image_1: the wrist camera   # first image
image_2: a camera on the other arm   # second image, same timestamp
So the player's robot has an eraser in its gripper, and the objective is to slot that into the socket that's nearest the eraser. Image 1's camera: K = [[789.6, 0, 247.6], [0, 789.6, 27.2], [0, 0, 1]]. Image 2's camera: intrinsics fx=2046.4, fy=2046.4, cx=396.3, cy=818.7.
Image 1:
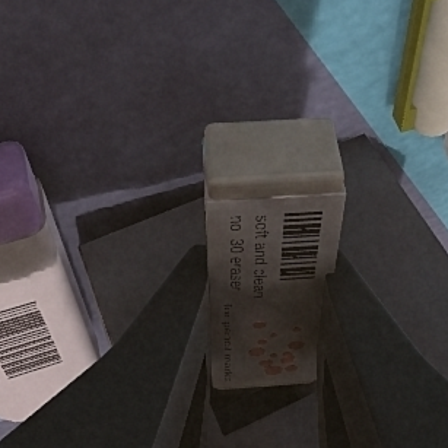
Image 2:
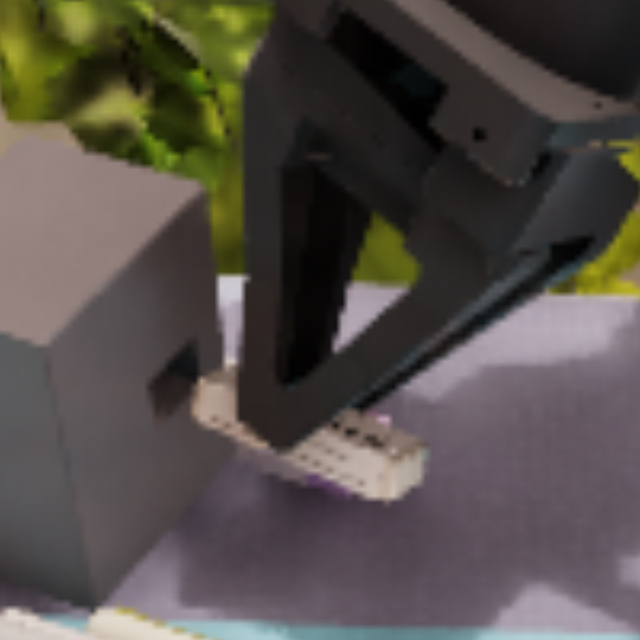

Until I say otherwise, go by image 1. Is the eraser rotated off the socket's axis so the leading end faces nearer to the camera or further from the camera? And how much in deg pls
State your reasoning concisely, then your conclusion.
If it were straight, the eraser would be seen about 21° from end-on
It's seen about 26° from end-on
Its tail end leans 26 - 21 = 5° further from the camera, so its leading end points nearer to the camera
Answer: 5 degrees nearer
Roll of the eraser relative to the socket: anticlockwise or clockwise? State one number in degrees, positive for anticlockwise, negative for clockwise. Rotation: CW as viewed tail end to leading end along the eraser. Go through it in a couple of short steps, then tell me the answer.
Across its leading end, its midline runs from (212, 362) to (310, 355)
Matched to the socket, that would run from (216, 379) to (305, 339)
So it's rolled about 20° clockwise
Answer: -20
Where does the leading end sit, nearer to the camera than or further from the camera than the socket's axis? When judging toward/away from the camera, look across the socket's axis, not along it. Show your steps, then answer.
Image 1: leading end at (262, 358), socket at (260, 372)
Image 2: leading end at (213, 388), socket at (175, 383)
Let g be the gap along the axis, d the offset away from image 1's camera, and s the offset to the right in image 1
s ≈ 0.2 mm
In image 1 it looks 2.0 mm out along the axis: 0.35 g + 0.94 d = 2.0
In image 2 it looks 8.4 mm out along the axis: 0.88 g + 0.13 d - 0.46 s = 8.4
Solving: g = 9.9 mm, d = -1.6 mm
Answer: Nearer
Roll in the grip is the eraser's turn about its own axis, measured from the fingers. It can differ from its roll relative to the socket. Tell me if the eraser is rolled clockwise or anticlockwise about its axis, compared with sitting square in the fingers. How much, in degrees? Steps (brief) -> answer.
Across its leading end, its midline runs from (212, 362) to (310, 355)
Square in the fingers, that would run from (213, 357) to (311, 360)
So it's rolled about 6° anticlockwise
Answer: 6 degrees anticlockwise
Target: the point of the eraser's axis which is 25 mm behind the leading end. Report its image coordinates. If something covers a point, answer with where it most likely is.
(266, 271)
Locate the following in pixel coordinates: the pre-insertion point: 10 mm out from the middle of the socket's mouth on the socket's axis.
(261, 348)
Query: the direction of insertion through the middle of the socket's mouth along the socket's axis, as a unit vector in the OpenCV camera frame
[0.00, 0.69, 0.72]
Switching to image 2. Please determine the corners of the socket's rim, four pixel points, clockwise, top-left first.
(194, 335), (200, 382), (155, 431), (148, 383)
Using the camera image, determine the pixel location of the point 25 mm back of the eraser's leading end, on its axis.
(308, 429)
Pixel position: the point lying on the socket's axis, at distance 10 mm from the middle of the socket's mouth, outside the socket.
(213, 395)
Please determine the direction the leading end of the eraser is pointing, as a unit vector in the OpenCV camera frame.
[-0.86, -0.42, 0.29]
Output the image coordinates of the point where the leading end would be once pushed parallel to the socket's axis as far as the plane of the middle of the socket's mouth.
(175, 376)
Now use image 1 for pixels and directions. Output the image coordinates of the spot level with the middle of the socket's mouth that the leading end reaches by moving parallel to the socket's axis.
(261, 382)
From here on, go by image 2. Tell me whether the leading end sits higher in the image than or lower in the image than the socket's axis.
Higher
